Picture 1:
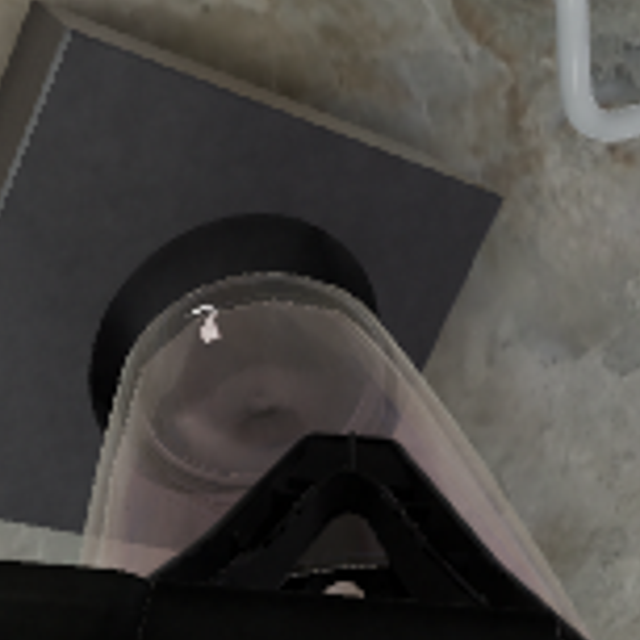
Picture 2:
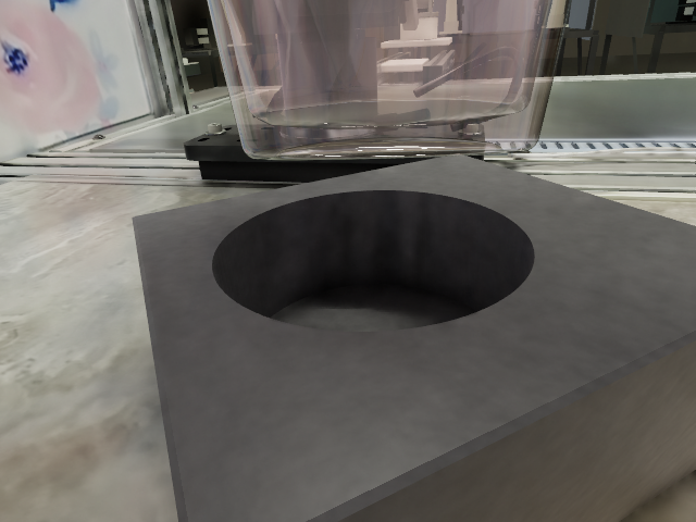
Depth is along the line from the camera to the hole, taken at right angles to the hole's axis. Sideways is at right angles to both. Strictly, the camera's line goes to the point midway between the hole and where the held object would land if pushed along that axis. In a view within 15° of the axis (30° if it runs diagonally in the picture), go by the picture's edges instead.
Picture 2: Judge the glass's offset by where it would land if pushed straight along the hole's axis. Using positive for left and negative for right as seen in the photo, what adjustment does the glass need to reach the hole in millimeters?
+4.4 mm
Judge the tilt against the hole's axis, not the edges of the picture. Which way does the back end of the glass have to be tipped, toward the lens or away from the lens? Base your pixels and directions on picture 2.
Toward the lens
